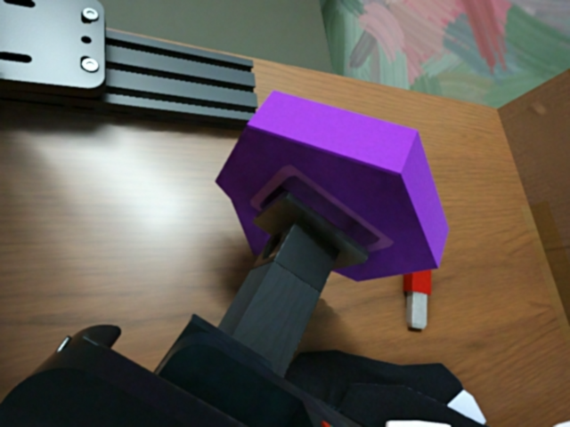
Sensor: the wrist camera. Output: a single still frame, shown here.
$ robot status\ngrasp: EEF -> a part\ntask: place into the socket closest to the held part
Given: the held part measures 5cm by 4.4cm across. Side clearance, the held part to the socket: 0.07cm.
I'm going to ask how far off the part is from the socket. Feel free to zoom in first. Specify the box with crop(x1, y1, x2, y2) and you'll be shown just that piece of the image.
crop(190, 100, 460, 370)
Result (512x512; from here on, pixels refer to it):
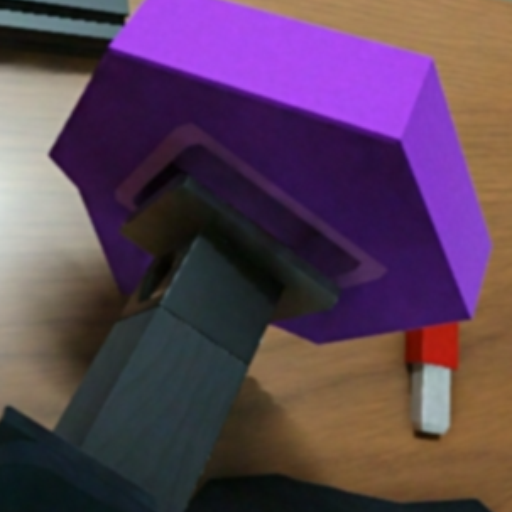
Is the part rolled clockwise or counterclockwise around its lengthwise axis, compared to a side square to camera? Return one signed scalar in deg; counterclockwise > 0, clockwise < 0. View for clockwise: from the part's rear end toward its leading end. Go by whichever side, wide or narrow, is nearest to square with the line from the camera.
-18
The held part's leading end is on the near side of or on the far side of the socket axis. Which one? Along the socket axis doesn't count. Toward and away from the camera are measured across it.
far side
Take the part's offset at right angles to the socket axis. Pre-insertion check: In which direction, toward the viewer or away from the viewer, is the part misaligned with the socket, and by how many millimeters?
Away from the viewer, 5.0 mm
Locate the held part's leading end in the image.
(226, 250)
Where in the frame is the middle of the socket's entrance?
(236, 230)
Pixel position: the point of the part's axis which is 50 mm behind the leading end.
(137, 422)
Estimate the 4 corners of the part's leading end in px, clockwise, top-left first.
(124, 218), (186, 167), (348, 287), (256, 312)
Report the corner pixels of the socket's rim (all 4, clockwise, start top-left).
(128, 200), (194, 138), (366, 266), (266, 298)
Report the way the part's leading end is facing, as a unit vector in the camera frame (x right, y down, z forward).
[0.45, -0.77, 0.46]
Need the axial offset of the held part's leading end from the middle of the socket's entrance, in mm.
3.9 mm
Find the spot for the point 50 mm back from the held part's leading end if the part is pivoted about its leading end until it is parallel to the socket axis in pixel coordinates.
(137, 422)
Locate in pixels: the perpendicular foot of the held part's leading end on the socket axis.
(230, 242)
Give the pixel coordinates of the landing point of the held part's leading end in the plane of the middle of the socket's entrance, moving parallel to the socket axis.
(232, 238)
